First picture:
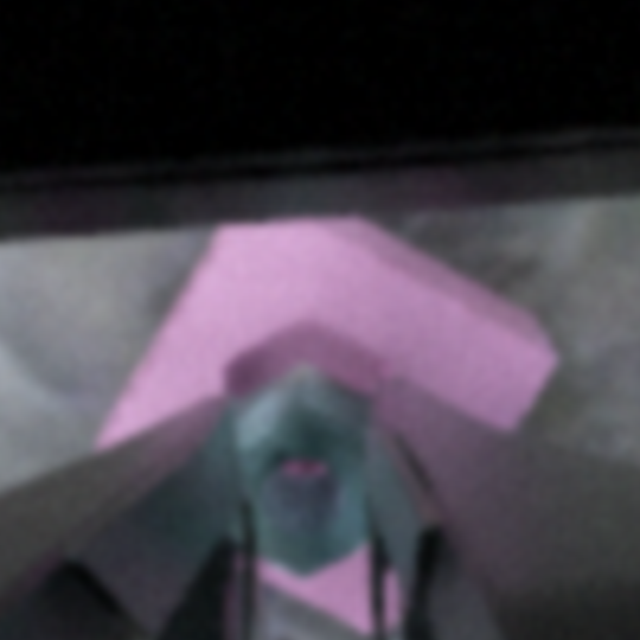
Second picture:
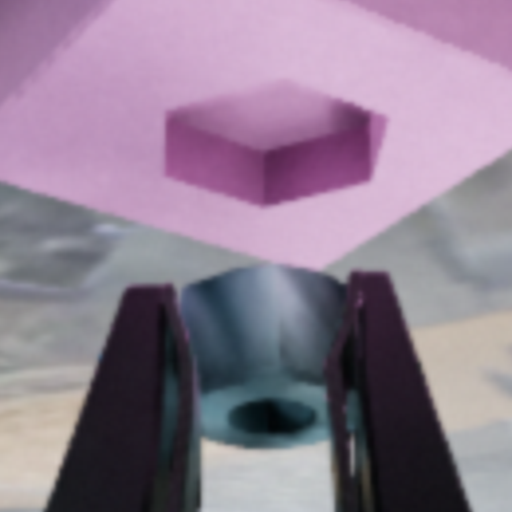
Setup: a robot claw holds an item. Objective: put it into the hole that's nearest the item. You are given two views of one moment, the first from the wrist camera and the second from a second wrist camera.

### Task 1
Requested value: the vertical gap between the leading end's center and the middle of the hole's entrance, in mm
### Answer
14.6 mm
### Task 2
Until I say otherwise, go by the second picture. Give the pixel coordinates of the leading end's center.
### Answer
(269, 304)
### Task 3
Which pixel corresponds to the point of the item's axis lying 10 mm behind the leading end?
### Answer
(271, 406)
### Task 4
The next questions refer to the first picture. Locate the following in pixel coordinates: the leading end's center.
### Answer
(305, 440)
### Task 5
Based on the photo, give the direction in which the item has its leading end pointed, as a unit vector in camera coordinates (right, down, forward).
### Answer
[-0.03, -0.16, 0.99]
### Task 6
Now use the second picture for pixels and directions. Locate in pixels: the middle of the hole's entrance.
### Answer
(273, 147)
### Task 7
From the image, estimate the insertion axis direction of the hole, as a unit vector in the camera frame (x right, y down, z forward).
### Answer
[-0.02, -0.88, 0.47]
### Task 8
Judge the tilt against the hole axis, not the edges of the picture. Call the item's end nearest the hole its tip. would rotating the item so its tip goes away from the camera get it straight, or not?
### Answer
no
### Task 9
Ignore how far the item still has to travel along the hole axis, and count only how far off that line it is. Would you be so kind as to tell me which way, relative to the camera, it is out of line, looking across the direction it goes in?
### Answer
Away from the camera
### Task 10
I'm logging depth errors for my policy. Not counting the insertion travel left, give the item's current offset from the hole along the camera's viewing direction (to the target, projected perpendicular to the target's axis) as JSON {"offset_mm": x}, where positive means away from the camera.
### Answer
{"offset_mm": 3.2}
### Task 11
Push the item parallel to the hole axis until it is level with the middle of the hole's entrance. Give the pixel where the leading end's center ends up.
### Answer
(269, 165)
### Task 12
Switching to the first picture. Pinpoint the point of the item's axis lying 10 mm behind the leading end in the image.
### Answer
(303, 492)
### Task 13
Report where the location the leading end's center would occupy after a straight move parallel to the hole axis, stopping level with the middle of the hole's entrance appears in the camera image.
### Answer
(306, 384)
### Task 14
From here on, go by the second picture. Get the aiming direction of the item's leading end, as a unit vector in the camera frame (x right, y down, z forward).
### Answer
[-0.04, -0.86, 0.51]
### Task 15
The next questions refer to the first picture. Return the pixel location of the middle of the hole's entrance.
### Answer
(306, 410)
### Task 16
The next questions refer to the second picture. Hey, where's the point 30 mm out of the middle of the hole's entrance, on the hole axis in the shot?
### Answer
(273, 456)
